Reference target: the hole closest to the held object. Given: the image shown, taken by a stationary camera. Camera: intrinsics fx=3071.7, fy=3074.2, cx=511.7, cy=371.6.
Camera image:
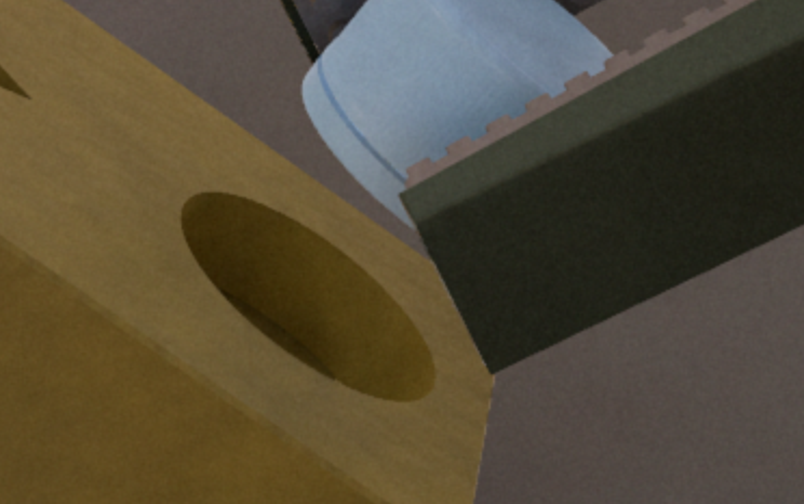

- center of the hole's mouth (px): [310, 295]
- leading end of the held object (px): [426, 176]
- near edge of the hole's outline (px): [273, 341]
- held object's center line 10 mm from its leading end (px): [487, 102]
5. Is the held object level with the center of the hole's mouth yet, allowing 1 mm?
no
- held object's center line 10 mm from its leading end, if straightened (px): [485, 101]
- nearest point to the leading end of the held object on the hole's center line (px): [419, 153]
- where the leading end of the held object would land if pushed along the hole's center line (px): [314, 319]
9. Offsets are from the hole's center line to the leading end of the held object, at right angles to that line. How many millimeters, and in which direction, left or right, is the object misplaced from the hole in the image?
1.9 mm, right
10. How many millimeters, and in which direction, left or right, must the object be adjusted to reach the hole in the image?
1.9 mm, left
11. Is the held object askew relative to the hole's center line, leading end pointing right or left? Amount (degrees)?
1.4° left
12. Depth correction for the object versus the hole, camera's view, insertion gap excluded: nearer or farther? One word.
farther
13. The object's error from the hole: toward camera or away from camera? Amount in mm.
Toward camera, 4.6 mm.
